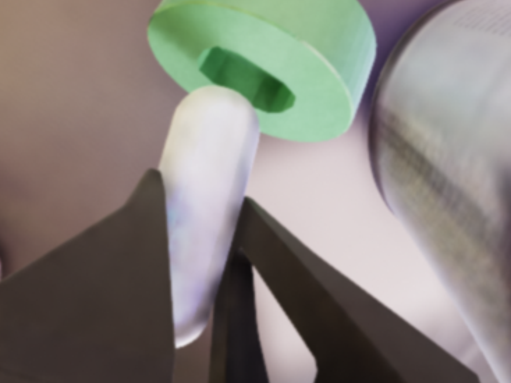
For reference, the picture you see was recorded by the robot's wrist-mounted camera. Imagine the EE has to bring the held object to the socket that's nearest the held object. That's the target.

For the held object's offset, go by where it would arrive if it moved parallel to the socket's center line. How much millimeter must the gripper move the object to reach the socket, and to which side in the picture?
3.6 mm to the right
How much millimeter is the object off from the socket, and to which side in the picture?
3.6 mm to the left
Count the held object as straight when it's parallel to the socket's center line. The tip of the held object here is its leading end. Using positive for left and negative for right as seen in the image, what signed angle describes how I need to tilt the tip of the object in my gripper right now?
-13°
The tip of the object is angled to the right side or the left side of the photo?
It is angled to the left side.
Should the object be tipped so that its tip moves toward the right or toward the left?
Its tip should move toward the right.
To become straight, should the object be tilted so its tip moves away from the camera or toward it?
It should be tilted so its tip moves away from the camera.
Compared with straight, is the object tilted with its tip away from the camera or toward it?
It's tilted with its tip toward the camera.
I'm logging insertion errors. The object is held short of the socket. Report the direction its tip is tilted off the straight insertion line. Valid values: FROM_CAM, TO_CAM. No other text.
TO_CAM
